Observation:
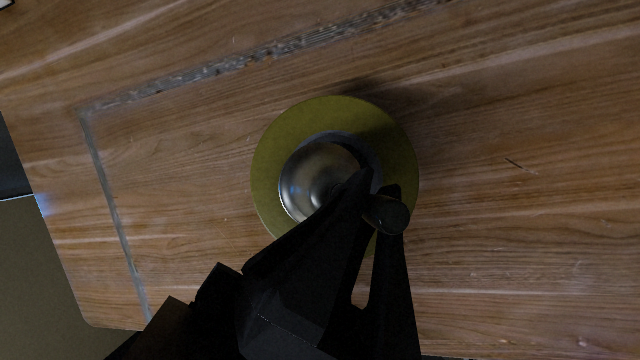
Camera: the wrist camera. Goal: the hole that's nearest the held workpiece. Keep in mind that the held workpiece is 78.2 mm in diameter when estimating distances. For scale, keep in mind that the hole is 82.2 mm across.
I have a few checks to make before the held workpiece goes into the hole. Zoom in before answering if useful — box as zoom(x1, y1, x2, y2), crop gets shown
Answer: zoom(200, 80, 460, 340)
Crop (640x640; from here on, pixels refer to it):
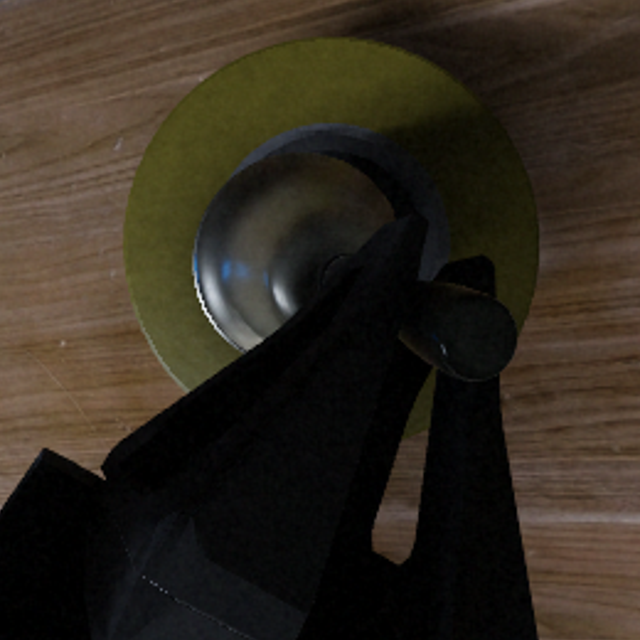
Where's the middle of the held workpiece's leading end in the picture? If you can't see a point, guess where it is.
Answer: (301, 260)
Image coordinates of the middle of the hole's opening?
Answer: (329, 241)
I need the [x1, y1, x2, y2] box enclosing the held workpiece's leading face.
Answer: [192, 152, 402, 365]
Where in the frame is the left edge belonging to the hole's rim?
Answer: (222, 241)
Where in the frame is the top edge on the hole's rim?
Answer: (329, 134)
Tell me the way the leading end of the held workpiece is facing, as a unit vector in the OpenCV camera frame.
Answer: [-0.20, -0.07, 0.98]
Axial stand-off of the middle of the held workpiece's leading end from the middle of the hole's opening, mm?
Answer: Can't tell exactly from nearly end-on: roughly 6 to 29 mm. A look from the side would settle it.
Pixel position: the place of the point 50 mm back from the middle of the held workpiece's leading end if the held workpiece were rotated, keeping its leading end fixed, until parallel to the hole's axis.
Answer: (298, 258)
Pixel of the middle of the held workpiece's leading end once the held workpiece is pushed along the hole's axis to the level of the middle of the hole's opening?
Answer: (302, 261)
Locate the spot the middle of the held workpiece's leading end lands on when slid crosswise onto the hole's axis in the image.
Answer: (330, 240)
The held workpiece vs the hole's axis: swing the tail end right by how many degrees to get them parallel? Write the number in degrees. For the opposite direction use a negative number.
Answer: -13
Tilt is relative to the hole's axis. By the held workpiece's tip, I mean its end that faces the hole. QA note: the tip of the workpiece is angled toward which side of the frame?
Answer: Left
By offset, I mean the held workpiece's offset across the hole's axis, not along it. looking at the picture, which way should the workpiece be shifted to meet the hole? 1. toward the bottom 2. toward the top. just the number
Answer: 2
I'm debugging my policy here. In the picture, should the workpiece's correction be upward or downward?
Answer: Upward
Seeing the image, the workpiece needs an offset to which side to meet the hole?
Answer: The right
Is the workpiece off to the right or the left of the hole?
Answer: It's off to the left.
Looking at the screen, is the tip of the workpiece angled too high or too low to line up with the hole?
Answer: Too high
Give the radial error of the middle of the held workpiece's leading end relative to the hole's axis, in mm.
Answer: 12.9 mm
